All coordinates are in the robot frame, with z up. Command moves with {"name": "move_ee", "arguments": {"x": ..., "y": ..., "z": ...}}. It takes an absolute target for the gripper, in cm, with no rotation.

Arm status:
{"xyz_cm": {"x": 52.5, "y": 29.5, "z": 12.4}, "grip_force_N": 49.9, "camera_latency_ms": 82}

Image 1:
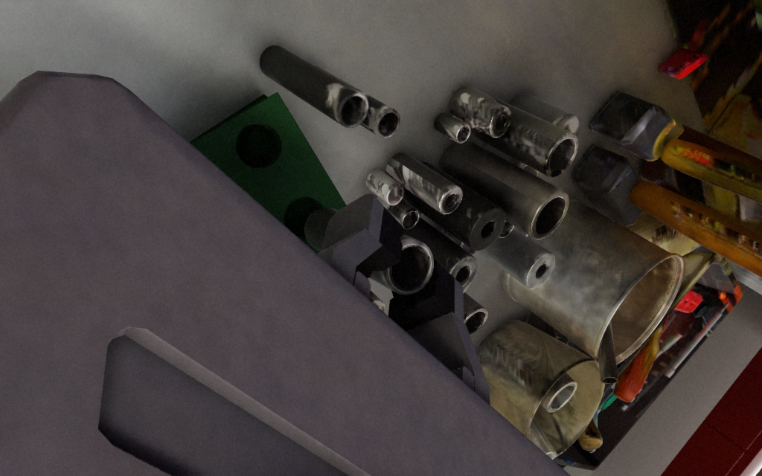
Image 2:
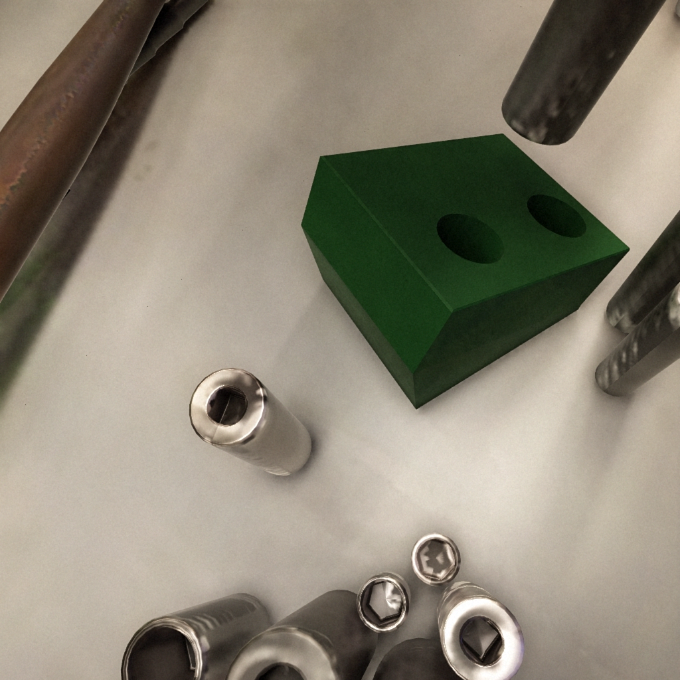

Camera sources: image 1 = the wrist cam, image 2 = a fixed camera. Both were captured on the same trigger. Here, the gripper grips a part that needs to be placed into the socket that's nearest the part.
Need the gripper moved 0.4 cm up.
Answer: {"name": "move_ee", "arguments": {"x": 52.5, "y": 29.5, "z": 12.8}}
